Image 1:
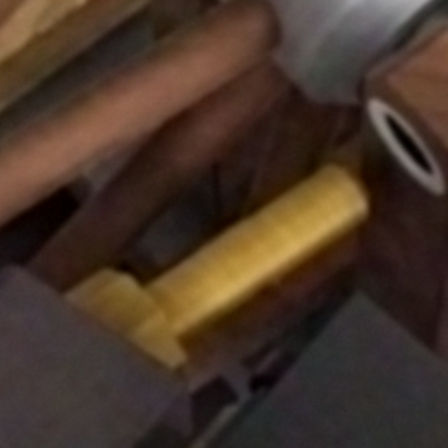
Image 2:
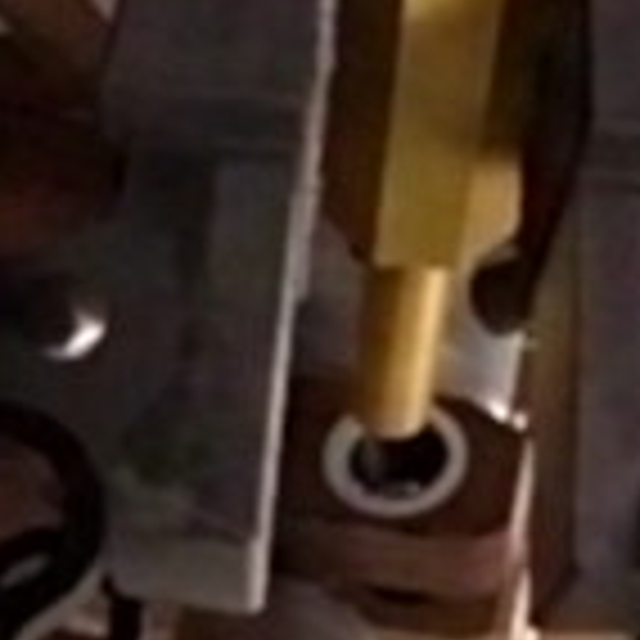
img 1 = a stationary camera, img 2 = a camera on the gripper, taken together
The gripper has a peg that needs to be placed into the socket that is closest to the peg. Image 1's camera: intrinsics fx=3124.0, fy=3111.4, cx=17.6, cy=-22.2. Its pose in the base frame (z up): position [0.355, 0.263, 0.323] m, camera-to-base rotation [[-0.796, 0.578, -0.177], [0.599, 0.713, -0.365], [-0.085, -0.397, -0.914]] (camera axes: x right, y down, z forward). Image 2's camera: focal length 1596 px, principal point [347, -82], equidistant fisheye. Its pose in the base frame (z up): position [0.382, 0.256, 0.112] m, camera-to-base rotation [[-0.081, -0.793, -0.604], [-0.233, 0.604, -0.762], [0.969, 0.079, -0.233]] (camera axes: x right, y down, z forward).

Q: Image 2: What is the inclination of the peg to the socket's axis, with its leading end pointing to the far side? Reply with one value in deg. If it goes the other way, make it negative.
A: +2
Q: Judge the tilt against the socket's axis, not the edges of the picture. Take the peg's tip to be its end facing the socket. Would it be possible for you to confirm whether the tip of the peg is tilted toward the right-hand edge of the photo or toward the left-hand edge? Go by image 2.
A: It is tilted toward the left-hand edge.
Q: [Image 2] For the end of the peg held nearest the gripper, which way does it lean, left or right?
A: right
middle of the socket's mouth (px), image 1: [407, 146]
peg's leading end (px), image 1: [355, 186]
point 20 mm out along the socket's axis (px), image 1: [204, 302]
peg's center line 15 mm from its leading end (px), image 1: [201, 290]
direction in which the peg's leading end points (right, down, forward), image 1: [0.81, -0.51, 0.30]
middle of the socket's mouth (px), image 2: [395, 456]
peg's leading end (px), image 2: [387, 411]
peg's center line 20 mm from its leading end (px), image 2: [418, 197]
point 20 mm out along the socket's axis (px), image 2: [363, 254]
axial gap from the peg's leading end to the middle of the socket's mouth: 5.1 mm
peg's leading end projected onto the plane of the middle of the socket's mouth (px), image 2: [395, 457]
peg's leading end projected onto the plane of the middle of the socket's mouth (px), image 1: [407, 146]
